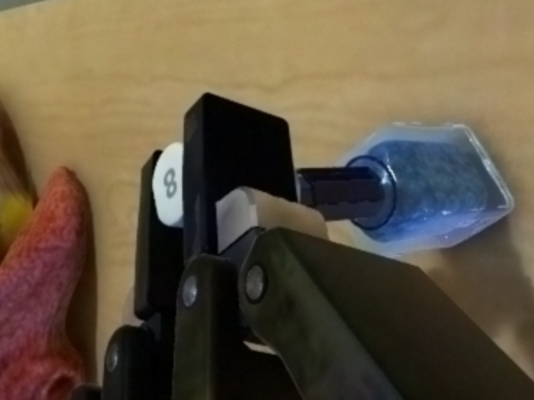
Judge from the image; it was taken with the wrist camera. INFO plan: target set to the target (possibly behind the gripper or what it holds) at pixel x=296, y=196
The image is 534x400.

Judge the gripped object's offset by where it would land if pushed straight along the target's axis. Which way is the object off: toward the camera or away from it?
Toward the camera, 1.6 mm.
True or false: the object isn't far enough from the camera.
True
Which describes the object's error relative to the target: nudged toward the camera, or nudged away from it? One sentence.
It's nudged toward the camera.
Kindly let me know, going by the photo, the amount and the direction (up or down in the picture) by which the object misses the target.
Up, 0.8 mm
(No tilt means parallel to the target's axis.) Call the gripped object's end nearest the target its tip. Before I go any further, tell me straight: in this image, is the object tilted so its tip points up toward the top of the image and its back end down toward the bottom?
No
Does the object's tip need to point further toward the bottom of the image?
No
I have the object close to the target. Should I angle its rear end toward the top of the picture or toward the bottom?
Bottom
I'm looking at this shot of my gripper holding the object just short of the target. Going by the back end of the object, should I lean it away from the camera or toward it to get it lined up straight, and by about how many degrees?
Toward the camera, 3.1°
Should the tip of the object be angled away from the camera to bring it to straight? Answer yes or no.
yes
